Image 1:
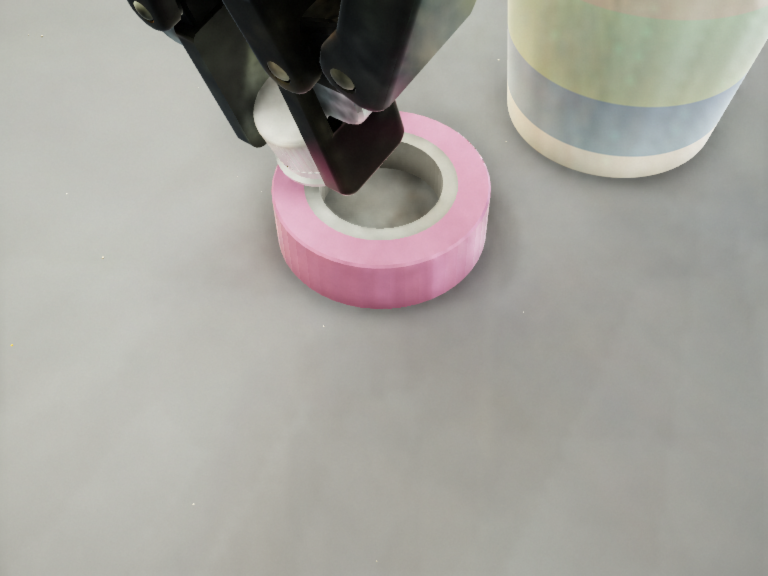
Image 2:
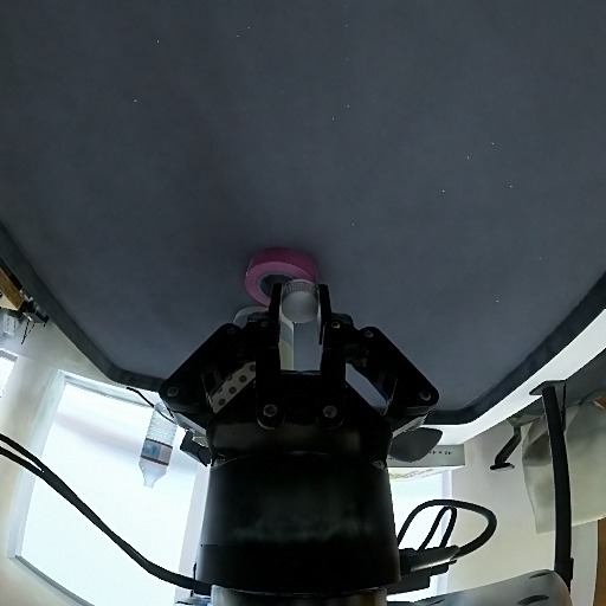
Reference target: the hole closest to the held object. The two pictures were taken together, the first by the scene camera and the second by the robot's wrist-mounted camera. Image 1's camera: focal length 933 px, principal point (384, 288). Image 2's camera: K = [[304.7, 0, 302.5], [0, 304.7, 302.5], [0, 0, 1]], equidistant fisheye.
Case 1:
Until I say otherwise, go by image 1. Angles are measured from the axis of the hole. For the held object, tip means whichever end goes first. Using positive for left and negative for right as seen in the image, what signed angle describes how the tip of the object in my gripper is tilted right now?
-18°

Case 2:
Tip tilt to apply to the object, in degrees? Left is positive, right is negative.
+18°

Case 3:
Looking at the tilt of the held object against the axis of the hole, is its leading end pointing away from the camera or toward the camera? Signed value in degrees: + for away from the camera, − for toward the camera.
10

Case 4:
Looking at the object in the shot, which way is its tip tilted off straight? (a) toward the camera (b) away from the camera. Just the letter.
b

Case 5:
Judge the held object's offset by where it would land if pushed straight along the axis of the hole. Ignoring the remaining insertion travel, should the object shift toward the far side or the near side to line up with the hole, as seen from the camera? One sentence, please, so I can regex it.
It should shift toward the near side.

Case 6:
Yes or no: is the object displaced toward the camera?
No
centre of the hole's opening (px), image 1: (380, 182)
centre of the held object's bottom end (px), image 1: (329, 138)
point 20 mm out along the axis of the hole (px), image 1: (379, 117)
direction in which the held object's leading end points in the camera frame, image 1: [0.31, 0.43, 0.85]
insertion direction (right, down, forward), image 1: [0.01, 0.62, 0.79]
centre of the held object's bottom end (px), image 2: (300, 295)
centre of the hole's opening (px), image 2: (279, 288)
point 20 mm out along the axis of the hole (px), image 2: (275, 310)
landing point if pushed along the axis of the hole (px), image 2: (301, 289)
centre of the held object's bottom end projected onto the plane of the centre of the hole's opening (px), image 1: (331, 154)

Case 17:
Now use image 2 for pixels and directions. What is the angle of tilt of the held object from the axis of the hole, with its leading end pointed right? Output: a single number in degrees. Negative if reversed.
-4

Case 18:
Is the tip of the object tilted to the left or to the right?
The tip is tilted to the left.

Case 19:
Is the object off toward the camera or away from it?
toward

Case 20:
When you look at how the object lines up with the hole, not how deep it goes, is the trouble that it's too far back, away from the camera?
No
